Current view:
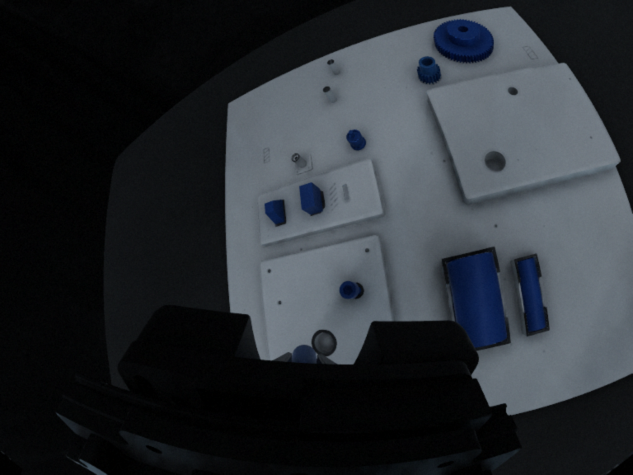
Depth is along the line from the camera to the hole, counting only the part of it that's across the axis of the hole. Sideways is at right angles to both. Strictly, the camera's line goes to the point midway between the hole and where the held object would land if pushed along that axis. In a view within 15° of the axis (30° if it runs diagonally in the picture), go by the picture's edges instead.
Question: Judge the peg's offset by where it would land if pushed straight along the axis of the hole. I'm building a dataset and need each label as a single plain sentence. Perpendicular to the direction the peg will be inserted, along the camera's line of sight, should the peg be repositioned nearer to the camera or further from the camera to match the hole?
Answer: It should be repositioned further from the camera.
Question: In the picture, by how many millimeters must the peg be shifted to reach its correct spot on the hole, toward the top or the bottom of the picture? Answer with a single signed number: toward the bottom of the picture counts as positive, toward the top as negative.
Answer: -4.0 mm
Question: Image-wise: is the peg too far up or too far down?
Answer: Too far down
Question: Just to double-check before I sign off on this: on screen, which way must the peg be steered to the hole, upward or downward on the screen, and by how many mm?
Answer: Upward, 4.0 mm
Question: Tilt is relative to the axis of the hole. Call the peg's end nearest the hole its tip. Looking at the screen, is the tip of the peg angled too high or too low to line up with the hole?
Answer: Too high
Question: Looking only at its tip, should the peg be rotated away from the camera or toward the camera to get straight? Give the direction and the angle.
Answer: Toward the camera, 23.6°
